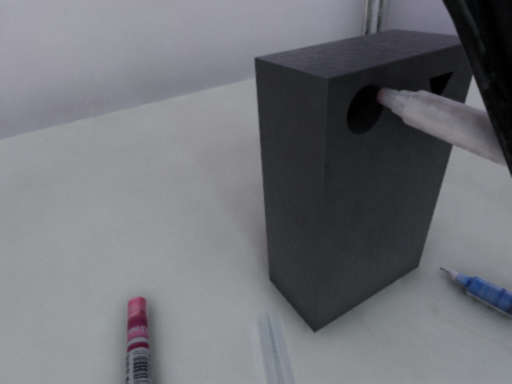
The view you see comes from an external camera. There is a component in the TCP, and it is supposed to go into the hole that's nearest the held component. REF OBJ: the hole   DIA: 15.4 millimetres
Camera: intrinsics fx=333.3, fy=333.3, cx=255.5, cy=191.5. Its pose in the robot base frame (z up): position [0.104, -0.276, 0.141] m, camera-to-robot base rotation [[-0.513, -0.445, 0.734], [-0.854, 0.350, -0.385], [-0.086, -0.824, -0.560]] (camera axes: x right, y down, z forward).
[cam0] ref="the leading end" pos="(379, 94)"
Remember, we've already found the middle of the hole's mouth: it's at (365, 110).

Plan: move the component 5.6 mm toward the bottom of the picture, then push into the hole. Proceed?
Not yet. Swing the component's rear end 4° toward the top of the picture, pivoting on its leading end. Then make that move, and push it straight in.
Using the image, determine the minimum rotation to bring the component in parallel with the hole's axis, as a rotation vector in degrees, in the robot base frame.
[0, 3, 2]
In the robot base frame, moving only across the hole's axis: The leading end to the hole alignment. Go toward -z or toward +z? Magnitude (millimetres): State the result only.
4.2 mm -z
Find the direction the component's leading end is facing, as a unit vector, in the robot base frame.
[1.00, -0.03, 0.05]
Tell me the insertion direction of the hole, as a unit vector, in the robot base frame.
[1.00, 0.00, 0.00]
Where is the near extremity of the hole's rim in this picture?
(349, 105)
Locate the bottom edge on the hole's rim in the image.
(355, 134)
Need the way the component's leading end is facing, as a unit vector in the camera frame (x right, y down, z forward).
[-0.49, -0.50, 0.71]
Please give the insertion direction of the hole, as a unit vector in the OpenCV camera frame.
[-0.51, -0.45, 0.73]
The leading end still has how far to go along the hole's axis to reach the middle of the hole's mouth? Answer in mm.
1.0 mm
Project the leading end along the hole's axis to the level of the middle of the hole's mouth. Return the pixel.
(377, 93)
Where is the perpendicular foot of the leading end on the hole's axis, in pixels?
(368, 111)
